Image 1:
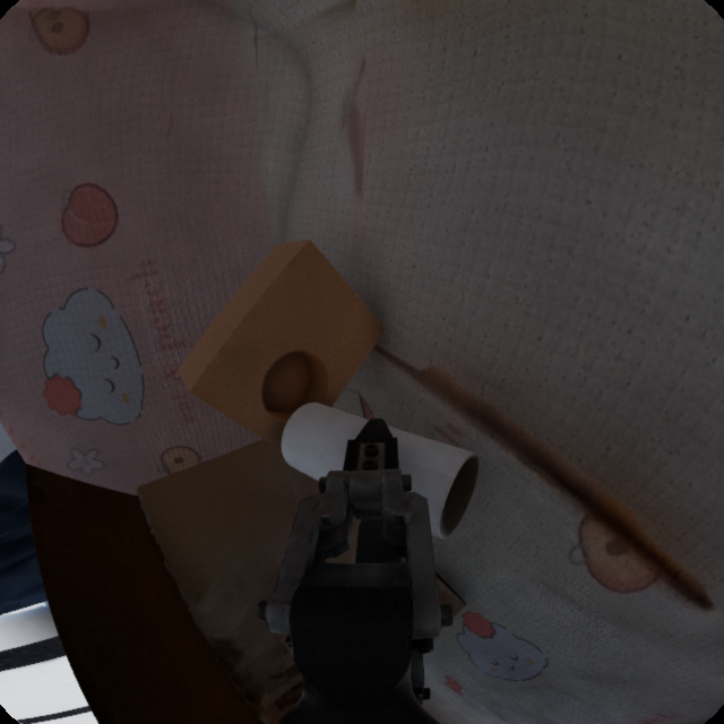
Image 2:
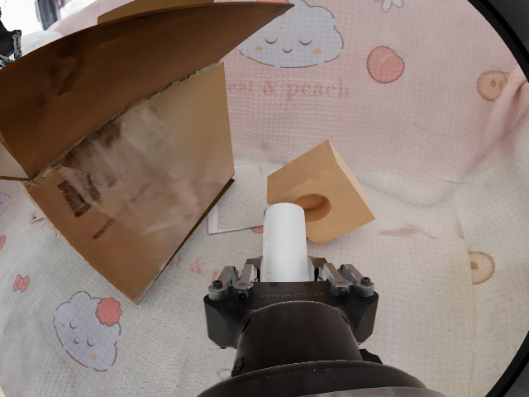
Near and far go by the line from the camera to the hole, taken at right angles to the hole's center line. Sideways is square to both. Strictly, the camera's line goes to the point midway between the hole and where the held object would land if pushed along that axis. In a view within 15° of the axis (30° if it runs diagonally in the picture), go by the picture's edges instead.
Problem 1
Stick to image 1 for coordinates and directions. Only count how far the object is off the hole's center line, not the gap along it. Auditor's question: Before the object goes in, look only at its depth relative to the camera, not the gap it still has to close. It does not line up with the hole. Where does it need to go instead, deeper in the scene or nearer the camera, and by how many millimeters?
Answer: Nearer the camera, 21.3 mm
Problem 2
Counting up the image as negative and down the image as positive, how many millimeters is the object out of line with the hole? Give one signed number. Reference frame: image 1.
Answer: +20.0 mm
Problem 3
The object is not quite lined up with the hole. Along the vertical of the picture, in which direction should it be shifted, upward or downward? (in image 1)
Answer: Upward
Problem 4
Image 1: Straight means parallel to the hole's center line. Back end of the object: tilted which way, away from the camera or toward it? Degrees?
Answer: Away from the camera, 8°
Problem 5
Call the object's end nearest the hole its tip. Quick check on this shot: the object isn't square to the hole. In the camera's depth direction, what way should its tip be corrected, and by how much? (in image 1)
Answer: Away from the camera, 8°
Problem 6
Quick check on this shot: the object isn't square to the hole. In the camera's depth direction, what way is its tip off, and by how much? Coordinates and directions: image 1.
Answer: Toward the camera, 8°
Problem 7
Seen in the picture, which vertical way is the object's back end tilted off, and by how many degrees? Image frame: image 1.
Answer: Up, 9°
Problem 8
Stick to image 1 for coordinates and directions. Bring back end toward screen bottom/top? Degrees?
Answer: Toward screen bottom, 9°
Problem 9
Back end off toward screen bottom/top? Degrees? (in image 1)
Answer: Toward screen top, 9°
